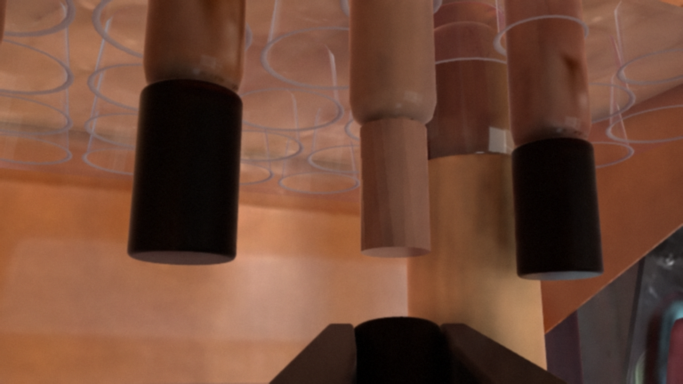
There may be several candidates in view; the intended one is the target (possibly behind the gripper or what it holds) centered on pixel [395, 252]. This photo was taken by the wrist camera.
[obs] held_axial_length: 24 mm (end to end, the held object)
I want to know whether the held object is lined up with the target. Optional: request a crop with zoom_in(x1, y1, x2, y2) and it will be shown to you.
zoom_in(270, 164, 490, 384)
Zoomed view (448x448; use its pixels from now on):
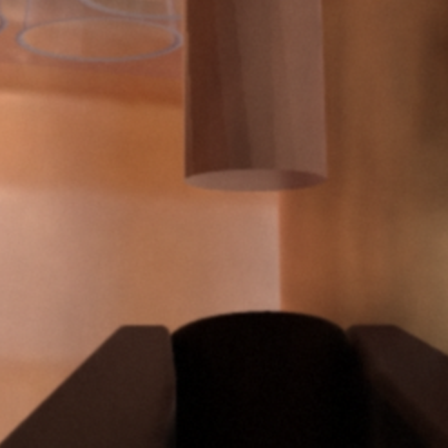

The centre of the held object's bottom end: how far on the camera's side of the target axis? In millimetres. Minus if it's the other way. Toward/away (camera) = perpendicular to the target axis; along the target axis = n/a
-9

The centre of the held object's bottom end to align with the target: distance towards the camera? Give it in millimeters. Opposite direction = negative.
9

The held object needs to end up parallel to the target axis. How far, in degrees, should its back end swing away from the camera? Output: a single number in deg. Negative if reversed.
14

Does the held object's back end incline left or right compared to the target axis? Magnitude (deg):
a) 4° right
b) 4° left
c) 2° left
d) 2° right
d

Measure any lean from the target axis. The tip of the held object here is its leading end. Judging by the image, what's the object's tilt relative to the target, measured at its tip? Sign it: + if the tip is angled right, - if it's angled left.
-2°

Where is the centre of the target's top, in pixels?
(254,181)

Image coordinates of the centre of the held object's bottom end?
(256,335)

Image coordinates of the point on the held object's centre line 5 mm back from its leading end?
(259,396)

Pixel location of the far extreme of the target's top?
(254,191)

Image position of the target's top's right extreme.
(327,180)

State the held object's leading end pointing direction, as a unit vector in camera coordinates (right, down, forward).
[-0.01, -0.88, 0.47]

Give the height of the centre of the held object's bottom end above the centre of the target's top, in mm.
11

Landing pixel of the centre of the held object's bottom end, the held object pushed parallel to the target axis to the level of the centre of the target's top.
(253,198)
